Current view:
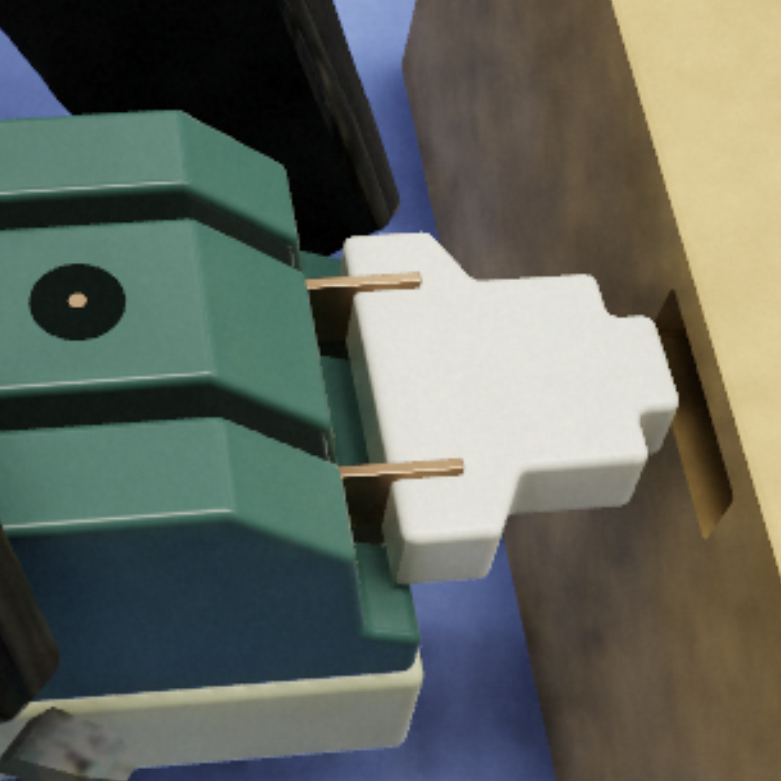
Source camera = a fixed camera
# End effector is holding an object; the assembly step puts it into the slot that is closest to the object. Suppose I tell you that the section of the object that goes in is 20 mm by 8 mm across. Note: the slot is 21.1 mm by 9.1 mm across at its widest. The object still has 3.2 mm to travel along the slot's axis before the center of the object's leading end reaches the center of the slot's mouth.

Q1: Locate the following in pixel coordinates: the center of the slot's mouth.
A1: (688, 412)
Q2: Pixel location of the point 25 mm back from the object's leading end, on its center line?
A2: (377, 403)
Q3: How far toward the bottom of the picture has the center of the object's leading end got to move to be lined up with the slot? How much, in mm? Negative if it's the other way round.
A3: 2.7
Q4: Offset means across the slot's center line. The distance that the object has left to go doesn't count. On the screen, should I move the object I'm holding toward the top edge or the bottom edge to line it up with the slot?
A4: bottom
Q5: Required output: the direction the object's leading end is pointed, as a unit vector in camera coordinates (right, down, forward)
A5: [0.99, -0.06, 0.08]
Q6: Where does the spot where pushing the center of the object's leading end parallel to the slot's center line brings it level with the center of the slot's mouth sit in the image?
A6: (693, 381)
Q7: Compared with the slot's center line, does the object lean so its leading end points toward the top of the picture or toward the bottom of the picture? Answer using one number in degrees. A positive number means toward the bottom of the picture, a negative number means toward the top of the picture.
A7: 1
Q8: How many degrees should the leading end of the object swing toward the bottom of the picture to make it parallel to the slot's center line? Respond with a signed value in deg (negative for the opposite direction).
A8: -1
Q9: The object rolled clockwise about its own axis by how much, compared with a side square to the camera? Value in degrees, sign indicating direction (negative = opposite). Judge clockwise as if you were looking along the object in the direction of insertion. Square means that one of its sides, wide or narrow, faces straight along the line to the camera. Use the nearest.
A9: -34
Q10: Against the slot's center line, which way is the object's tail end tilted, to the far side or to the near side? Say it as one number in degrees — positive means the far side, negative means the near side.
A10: 0
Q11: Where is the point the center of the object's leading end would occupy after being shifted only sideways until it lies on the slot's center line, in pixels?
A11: (653, 415)
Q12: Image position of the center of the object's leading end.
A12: (657, 384)
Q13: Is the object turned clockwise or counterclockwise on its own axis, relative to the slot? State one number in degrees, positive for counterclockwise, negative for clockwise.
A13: 7
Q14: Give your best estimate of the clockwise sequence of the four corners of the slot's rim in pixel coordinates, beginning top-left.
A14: (673, 285), (734, 499), (704, 542), (647, 335)
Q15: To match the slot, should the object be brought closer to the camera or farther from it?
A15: Farther
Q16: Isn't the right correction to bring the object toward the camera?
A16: No
